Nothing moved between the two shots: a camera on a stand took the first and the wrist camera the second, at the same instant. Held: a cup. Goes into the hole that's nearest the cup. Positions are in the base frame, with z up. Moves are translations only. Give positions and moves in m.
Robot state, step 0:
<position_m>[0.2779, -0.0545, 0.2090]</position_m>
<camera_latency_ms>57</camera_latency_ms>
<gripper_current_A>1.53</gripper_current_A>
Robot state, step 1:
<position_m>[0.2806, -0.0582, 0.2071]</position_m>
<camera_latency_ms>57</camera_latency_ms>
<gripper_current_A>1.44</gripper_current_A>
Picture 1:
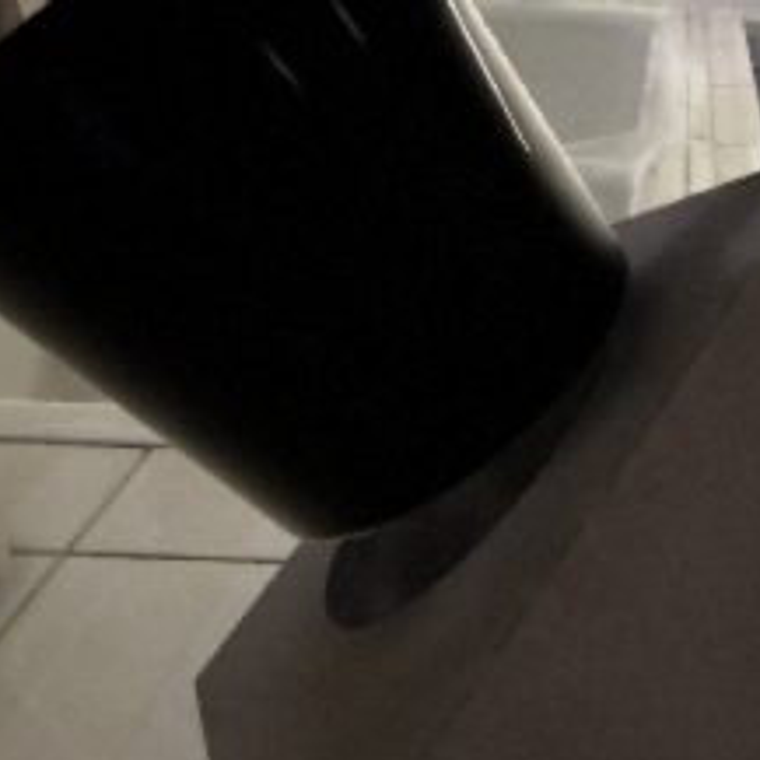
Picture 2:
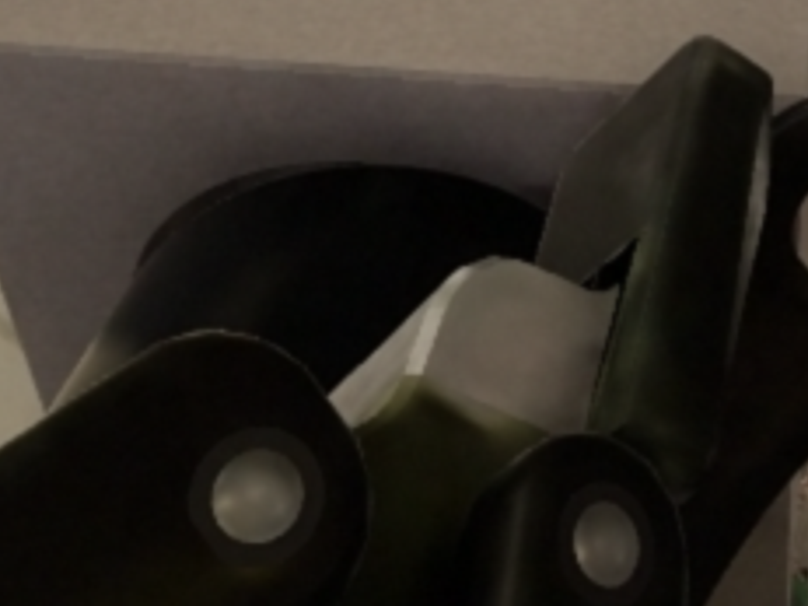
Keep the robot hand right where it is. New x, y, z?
[0.2806, -0.0582, 0.2071]
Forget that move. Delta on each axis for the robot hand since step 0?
[0.0027, -0.0037, -0.0019]
